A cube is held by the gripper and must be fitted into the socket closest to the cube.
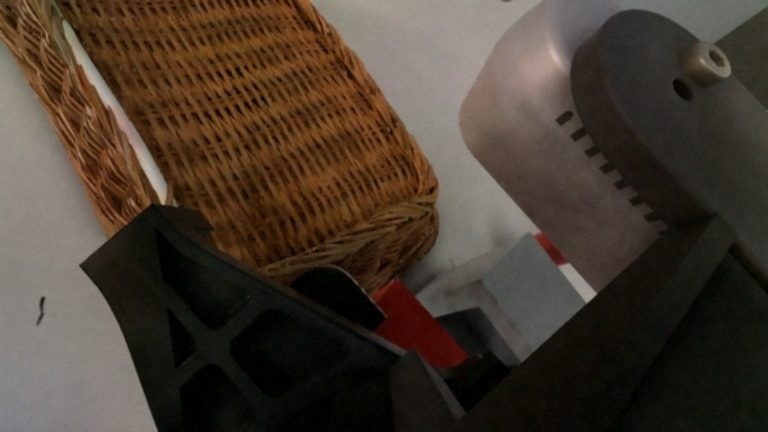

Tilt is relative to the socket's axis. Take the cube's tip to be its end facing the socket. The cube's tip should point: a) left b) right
b

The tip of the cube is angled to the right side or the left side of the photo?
It is angled to the left side.

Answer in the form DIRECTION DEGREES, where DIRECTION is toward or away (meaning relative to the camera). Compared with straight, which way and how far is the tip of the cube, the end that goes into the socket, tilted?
away 10

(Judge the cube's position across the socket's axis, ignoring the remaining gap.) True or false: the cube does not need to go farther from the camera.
False

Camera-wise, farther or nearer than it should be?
Nearer

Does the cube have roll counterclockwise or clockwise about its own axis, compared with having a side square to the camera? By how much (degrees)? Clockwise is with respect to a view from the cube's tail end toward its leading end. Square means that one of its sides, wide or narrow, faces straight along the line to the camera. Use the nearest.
Clockwise, 18°

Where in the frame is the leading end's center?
(405, 330)

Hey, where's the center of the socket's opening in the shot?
(479, 352)

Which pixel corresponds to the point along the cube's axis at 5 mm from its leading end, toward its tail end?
(400, 338)

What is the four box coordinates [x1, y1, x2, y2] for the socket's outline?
[429, 306, 546, 396]

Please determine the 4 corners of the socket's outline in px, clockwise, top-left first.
(429, 318), (478, 306), (546, 396), (480, 390)

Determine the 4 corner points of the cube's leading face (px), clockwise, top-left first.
(350, 307), (398, 276), (473, 359), (410, 374)

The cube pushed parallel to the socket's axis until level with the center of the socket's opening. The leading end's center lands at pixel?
(441, 297)
